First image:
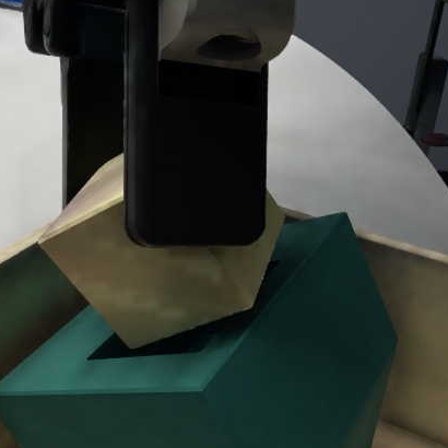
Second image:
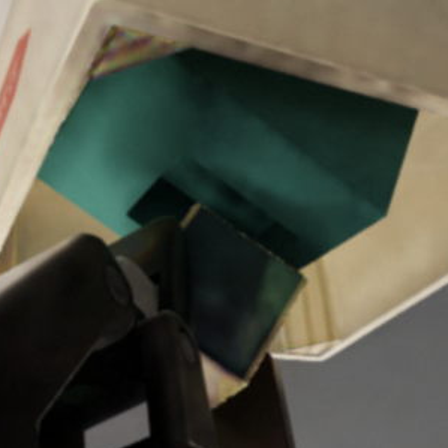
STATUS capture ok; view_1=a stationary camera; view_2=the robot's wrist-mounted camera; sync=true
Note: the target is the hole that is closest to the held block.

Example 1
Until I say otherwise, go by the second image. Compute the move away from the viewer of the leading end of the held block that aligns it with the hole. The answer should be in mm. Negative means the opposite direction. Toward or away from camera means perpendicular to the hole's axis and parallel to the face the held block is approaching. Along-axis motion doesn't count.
-1.7

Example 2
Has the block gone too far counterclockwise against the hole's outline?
Yes

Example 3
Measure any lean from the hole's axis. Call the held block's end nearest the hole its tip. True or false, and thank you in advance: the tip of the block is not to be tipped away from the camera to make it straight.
False
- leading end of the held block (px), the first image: (211, 282)
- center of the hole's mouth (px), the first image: (184, 309)
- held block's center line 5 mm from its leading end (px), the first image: (196, 263)
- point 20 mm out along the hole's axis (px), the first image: (139, 225)
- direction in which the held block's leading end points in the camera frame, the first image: [0.55, 0.74, 0.38]
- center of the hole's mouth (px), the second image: (207, 225)
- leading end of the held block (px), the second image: (234, 263)
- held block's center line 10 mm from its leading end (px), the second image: (212, 296)
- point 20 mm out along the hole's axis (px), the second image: (172, 291)
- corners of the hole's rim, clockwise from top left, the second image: (182, 151), (300, 238), (227, 288), (125, 214)
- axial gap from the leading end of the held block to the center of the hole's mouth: 4.8 mm
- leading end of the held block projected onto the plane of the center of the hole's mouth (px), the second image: (241, 248)
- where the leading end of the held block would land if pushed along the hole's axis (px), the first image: (221, 302)

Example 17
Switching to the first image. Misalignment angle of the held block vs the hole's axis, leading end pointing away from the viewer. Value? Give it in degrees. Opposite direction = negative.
3

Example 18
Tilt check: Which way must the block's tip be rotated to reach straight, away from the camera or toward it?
The tip must be rotated 3° toward the camera.
